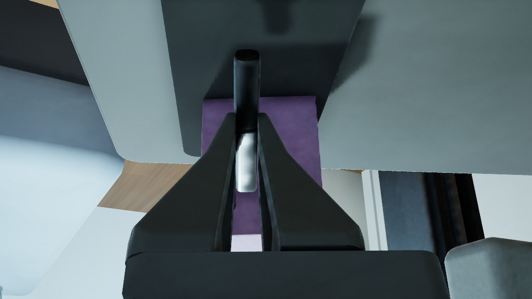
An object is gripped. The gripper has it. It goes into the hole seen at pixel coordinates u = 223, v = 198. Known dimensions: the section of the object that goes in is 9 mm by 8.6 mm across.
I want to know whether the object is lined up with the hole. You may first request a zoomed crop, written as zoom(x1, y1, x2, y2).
zoom(170, 110, 320, 260)
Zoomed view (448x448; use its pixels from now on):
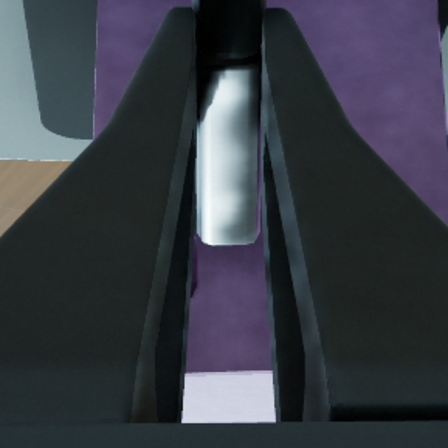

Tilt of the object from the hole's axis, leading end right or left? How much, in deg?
11° left

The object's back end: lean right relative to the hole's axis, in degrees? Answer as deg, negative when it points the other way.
11
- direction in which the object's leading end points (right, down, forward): [-0.03, 0.76, 0.65]
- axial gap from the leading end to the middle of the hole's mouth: 19.1 mm
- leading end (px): (228, 225)
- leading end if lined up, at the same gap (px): (142, 220)
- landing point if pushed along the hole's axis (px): (237, 269)

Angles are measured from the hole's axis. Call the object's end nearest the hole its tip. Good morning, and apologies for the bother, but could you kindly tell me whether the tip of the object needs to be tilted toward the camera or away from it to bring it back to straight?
Away

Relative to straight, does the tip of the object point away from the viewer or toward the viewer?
toward
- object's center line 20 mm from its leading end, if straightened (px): (215, 169)

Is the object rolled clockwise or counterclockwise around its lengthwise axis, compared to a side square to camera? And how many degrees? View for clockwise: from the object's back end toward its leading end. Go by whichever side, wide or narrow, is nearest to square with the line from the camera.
2° counterclockwise

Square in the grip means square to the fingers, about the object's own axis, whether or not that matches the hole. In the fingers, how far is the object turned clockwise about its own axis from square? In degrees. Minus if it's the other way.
-1

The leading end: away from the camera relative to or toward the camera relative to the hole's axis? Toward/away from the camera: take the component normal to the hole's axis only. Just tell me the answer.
toward
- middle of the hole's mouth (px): (158, 264)
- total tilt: 25°
